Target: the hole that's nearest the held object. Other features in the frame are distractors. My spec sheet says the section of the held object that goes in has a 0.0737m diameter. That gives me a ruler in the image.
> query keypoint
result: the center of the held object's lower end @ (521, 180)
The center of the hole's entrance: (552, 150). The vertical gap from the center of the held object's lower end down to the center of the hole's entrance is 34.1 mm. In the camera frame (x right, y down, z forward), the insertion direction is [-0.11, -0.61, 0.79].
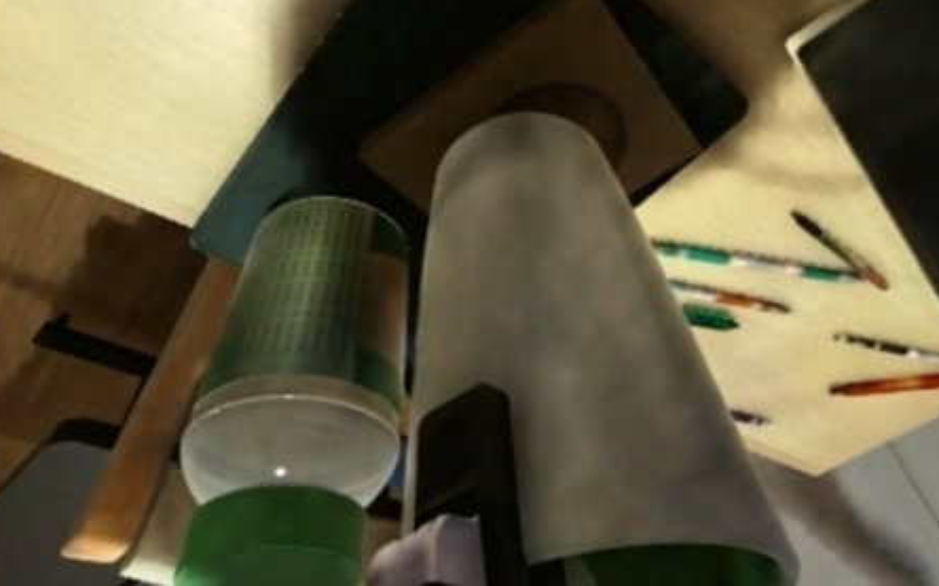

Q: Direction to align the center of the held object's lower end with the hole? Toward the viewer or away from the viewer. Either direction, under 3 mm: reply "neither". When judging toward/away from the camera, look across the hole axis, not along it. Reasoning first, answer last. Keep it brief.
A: Leading end at (521, 180), hole at (552, 150)
Gap along the axis ≈ 34.1 mm
Pushed straight in, it lands at (512, 135)
Its miss has a component of 23.7 px toward the viewer
Scale that way ≈ 1.67 px/mm
Offset = 23.7 / 1.67 = 14.2 mm
Answer: Away
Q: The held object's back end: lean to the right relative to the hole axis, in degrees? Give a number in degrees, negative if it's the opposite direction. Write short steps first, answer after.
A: Leading end at (521, 180)
50 mm back along its center line: (537, 267)
If it were straight, that would be at (538, 268)
The difference has a component of 0.6 px to the left
At about 2.8 px/mm, that's 0.6 / 2.8 = 0.2 mm
Its back end leans asin(0.2 / 50) = 0° that way
Answer: 0
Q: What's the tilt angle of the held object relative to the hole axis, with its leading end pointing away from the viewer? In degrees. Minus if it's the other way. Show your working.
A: Leading end at (521, 180)
50 mm back along its center line: (537, 267)
If it were straight, that would be at (538, 268)
The difference has a component of 1.6 px toward the viewer
At about 1.88 px/mm, that's 1.6 / 1.88 = 0.9 mm
Its back end leans asin(0.9 / 50) = 1° that way, so its leading end points away from the viewer
Answer: 1
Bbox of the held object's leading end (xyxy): [439, 110, 601, 239]
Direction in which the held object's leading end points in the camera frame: [-0.10, -0.60, 0.80]
